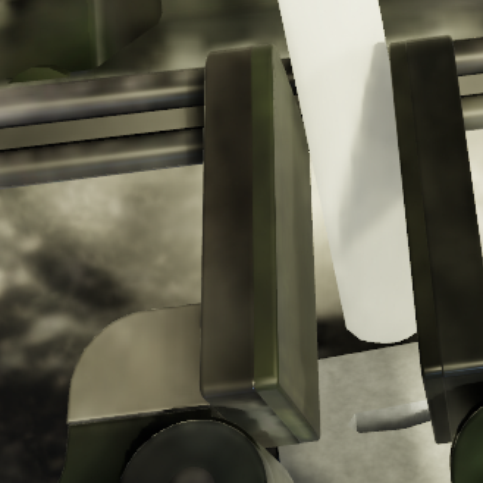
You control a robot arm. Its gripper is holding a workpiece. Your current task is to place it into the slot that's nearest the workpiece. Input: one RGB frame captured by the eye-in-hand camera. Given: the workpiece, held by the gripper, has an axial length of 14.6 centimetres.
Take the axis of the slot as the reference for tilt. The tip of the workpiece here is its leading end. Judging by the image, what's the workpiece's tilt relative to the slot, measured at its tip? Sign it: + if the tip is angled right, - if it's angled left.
6°
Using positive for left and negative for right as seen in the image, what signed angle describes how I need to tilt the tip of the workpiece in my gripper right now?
6°
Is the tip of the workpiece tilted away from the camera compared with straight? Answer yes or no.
yes
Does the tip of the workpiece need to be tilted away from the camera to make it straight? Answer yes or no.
no
